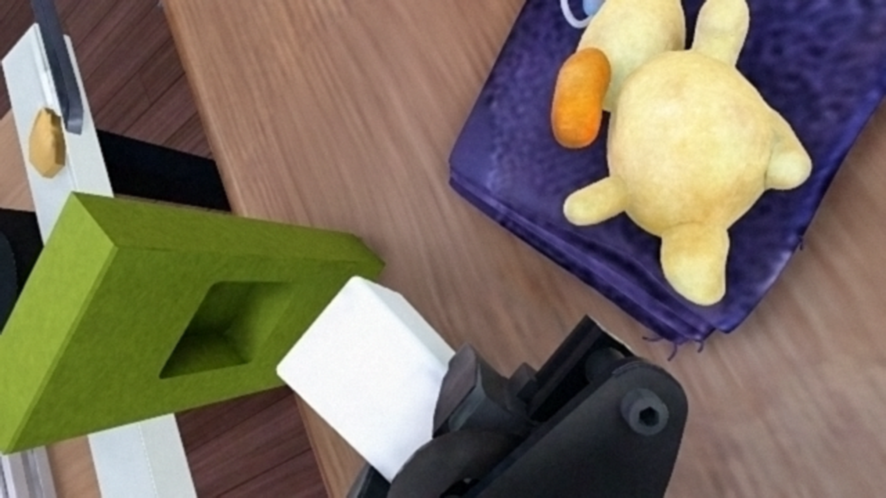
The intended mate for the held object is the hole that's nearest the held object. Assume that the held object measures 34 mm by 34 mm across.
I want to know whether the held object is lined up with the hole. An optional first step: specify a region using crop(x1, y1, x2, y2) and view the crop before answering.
crop(100, 48, 550, 498)
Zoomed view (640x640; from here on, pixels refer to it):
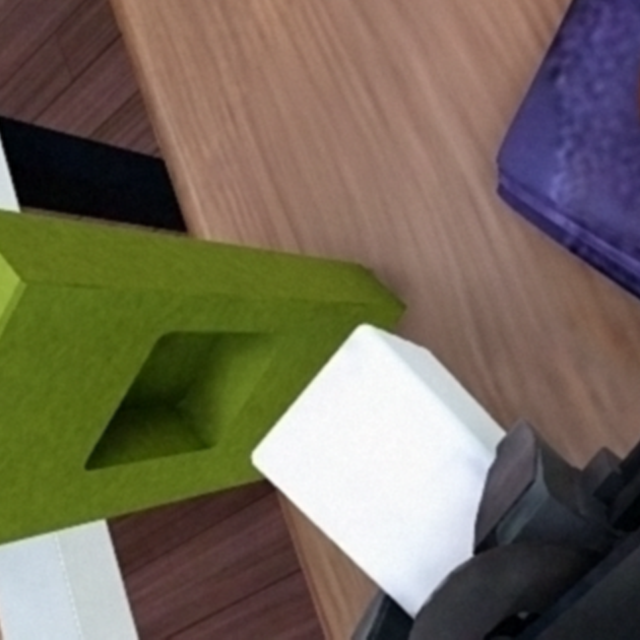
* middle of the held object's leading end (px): [343, 396]
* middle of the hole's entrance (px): [192, 396]
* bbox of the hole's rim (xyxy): [79, 331, 289, 472]
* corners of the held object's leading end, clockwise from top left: [360, 318], [425, 346], [330, 459], [242, 457]
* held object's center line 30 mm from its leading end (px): [443, 498]
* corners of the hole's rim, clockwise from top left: [162, 331], [289, 332], [216, 447], [79, 472]
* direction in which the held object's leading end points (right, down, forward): [-0.71, -0.60, 0.36]
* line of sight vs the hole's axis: 58°
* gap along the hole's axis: 24.4 mm
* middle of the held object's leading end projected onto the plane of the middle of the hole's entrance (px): [273, 324]

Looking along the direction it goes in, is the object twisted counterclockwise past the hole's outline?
No.

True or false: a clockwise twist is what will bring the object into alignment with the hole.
False

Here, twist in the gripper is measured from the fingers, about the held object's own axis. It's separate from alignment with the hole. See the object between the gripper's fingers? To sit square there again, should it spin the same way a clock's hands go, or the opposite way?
It should spin the opposite way to a clock's hands, by 7°.

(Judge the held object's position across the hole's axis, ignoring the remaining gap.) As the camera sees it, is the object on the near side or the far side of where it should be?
the near side

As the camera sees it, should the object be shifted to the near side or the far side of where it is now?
the far side

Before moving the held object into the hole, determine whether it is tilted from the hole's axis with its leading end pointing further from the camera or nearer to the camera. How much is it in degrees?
nearer, 1°

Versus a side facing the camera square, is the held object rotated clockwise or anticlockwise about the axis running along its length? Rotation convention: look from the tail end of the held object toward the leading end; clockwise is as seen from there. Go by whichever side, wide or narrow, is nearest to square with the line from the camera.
anticlockwise
